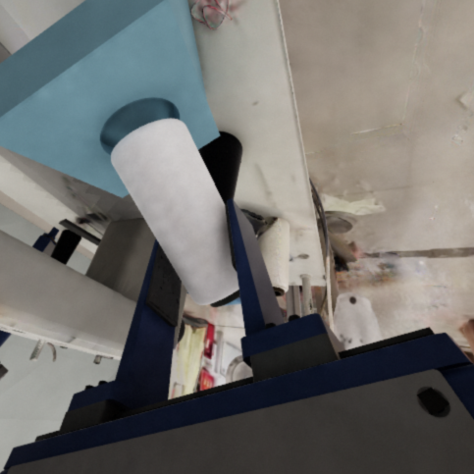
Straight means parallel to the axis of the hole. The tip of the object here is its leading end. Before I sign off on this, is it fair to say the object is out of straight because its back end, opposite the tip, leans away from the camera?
Yes

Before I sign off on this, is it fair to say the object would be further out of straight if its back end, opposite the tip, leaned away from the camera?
Yes

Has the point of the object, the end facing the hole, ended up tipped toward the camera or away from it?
Toward the camera
